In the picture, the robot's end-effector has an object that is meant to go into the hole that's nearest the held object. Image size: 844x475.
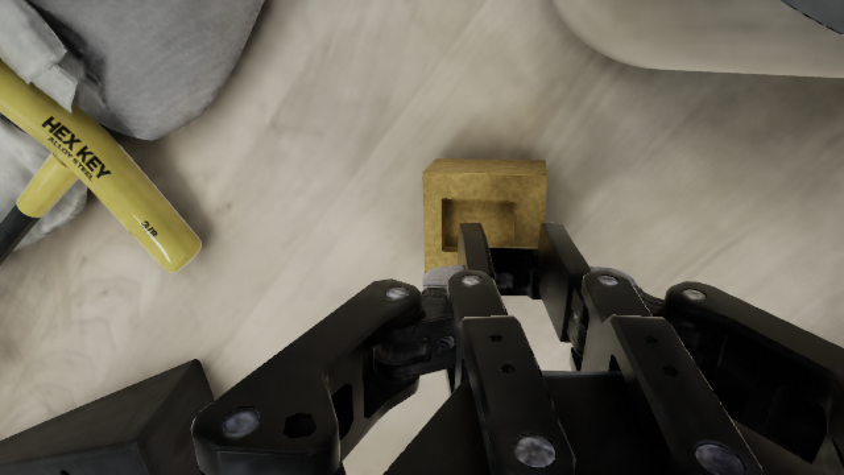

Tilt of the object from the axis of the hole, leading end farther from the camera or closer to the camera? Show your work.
Leading end at (504, 270)
10 mm back along its center line: (510, 276)
If it were straight, that would be at (503, 282)
The difference has a component of 6.7 px closer to the camera
At about 2.88 px/mm, that's 6.7 / 2.88 = 2.3 mm
Its rear end leans asin(2.3 / 10) = 13° that way, so its leading end points farther from the camera
=> Farther
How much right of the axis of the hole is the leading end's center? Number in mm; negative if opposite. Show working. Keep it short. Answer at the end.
Leading end at (504, 270), hole at (477, 227)
Gap along the axis ≈ 14.0 mm
Pushed straight in, it lands at (506, 256)
Its miss has a component of 34.8 px right
Scale that way ≈ 2.78 px/mm
Offset = 34.8 / 2.78 = 12.5 mm
=> 12.5
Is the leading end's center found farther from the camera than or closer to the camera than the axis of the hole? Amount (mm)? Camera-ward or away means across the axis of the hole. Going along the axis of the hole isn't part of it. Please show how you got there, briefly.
Leading end at (504, 270), hole at (477, 227)
Gap along the axis ≈ 14.0 mm
Pushed straight in, it lands at (506, 256)
Its miss has a component of 22.4 px farther from the camera
Scale that way ≈ 2.6 px/mm
Offset = 22.4 / 2.6 = 8.6 mm
=> 8.6 mm farther
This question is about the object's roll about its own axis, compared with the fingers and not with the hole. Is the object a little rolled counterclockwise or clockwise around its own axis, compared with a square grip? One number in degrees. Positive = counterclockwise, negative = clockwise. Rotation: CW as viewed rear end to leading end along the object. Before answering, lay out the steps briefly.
Across its leading end, its midline runs from (471, 270) to (538, 271)
Square in the fingers, that would run from (471, 270) to (538, 271)
So it's rolled about 0°
=> 0
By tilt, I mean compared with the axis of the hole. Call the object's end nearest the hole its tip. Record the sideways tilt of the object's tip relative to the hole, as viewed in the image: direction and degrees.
Left, 10°
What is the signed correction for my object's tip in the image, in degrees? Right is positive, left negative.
10°
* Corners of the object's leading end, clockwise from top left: (471, 245), (539, 246), (537, 295), (470, 294)
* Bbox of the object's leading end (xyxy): [470, 245, 539, 295]
